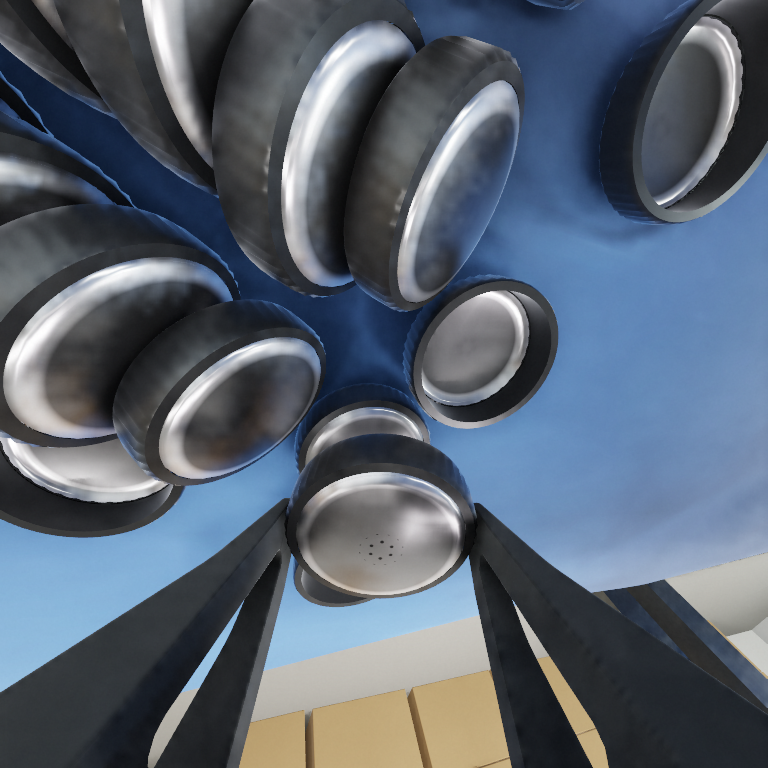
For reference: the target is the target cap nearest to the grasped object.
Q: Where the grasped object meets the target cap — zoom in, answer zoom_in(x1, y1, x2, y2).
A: zoom_in(280, 370, 520, 610)
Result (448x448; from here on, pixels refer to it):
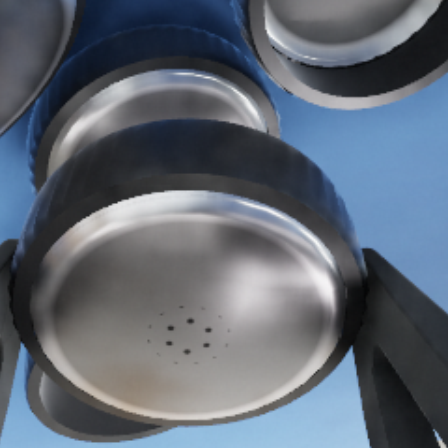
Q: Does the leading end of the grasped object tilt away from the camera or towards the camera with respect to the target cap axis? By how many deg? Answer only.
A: Away, 6 degrees
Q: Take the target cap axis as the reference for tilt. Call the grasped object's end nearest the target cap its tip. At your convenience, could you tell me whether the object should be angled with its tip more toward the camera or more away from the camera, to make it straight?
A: Toward
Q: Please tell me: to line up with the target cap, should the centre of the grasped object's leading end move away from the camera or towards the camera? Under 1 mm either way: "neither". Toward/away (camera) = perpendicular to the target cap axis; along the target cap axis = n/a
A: Away
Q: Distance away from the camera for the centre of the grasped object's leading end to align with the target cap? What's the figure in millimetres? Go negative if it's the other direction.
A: +3.2
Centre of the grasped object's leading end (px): (188, 254)
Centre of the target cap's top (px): (166, 175)
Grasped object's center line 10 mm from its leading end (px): (188, 301)
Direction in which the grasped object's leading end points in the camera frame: [-0.01, -0.40, 0.92]
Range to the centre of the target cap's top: 13.0 cm
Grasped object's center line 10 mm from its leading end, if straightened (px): (203, 302)
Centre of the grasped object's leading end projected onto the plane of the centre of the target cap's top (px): (162, 165)
